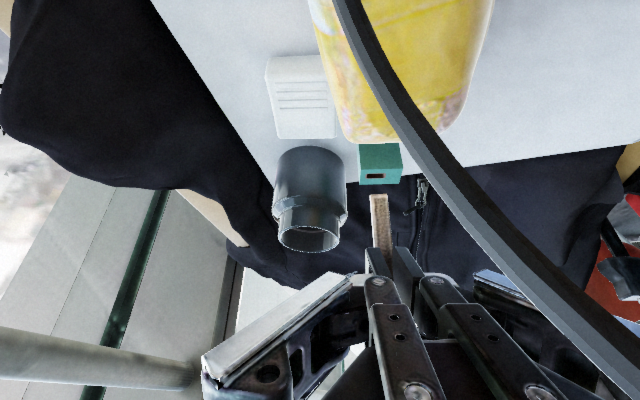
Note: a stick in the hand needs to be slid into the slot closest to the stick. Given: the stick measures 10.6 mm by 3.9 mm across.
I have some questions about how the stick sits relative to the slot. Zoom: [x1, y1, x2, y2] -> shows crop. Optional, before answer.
[320, 140, 450, 270]
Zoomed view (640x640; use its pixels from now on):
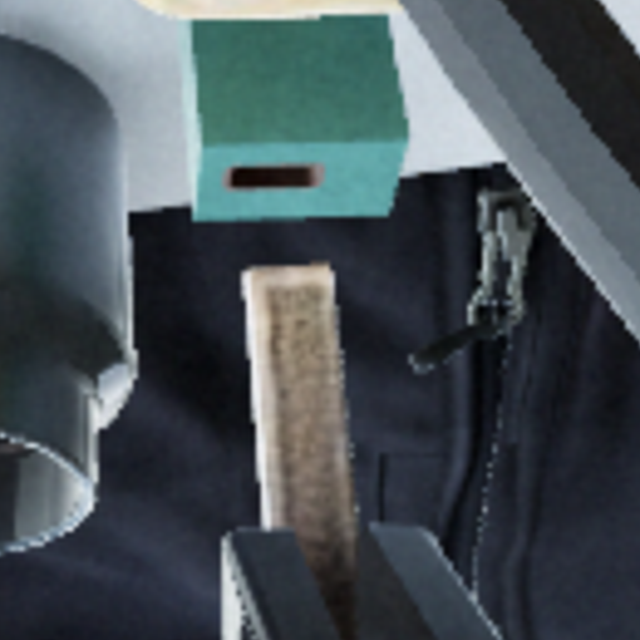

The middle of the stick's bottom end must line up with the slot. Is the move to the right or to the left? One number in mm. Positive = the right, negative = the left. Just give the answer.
-0.3

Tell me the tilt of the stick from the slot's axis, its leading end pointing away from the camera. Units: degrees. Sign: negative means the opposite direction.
-9.1

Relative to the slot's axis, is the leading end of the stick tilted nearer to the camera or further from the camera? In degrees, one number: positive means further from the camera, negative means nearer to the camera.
-9.1

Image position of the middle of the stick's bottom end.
(287, 270)

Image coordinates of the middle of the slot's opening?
(273, 177)

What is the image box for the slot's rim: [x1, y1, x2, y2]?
[227, 164, 320, 189]

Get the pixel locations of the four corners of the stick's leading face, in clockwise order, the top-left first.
(243, 266), (331, 260), (329, 273), (243, 279)

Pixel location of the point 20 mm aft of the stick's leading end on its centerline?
(300, 423)

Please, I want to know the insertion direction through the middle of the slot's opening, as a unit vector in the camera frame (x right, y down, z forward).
[0.00, -0.84, 0.55]

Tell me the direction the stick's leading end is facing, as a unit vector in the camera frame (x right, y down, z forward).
[-0.01, -0.91, 0.41]

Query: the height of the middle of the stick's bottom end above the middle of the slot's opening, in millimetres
15.9

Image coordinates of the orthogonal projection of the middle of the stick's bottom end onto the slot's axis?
(285, 278)

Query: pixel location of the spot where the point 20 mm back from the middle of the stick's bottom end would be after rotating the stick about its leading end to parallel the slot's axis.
(304, 412)
